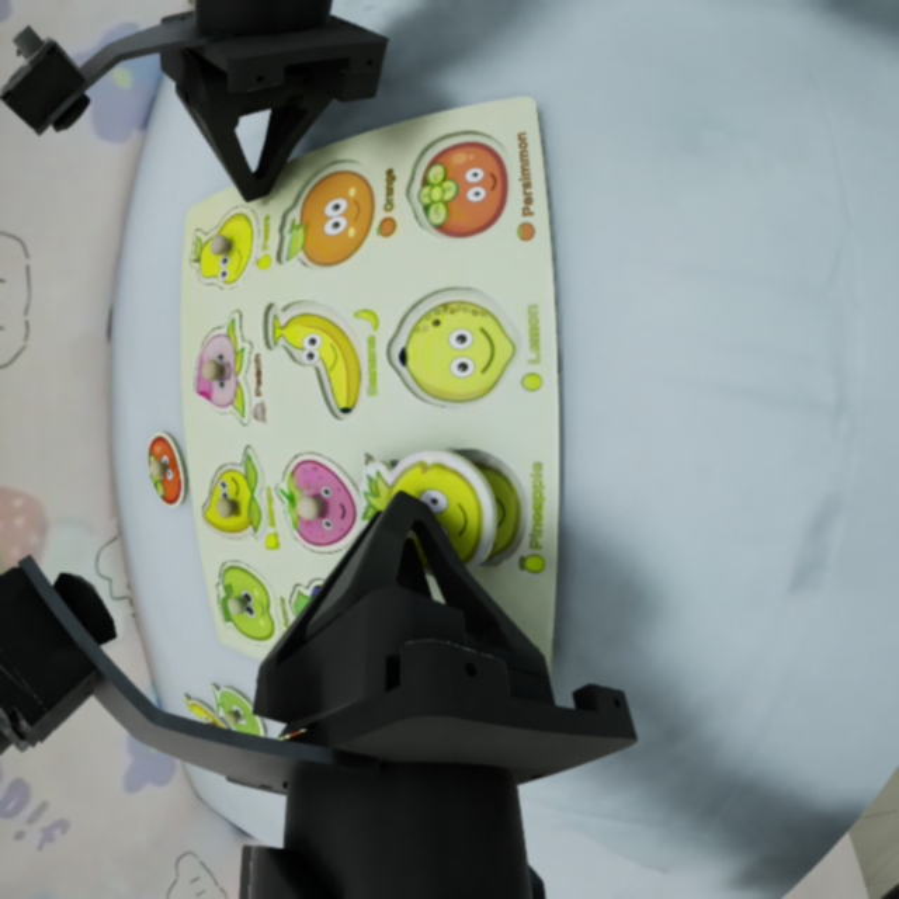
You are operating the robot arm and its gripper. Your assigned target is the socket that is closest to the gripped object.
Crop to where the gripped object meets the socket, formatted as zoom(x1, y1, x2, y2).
zoom(280, 360, 630, 710)
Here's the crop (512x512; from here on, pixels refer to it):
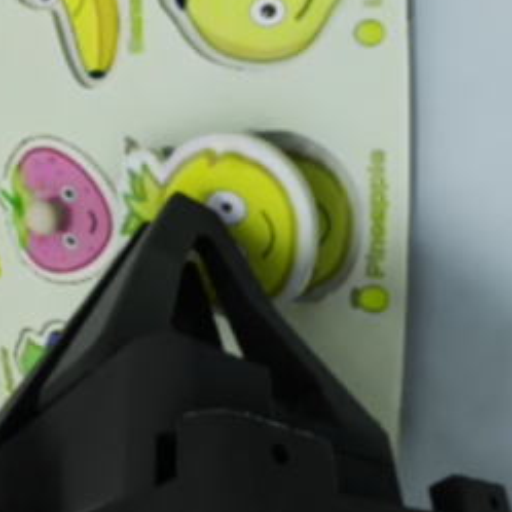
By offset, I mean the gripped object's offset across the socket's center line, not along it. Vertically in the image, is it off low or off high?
High
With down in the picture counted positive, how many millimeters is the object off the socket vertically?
-1.5 mm
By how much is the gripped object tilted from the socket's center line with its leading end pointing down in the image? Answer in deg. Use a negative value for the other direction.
2
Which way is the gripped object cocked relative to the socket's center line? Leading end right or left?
right
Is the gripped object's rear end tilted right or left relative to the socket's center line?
left
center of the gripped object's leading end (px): (210, 225)
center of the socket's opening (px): (251, 221)
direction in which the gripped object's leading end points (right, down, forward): [0.49, -0.10, 0.87]
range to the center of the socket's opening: 19.1 cm
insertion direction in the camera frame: [0.36, -0.13, 0.93]
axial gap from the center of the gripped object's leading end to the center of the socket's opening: 12.7 mm
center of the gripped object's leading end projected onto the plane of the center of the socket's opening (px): (228, 214)
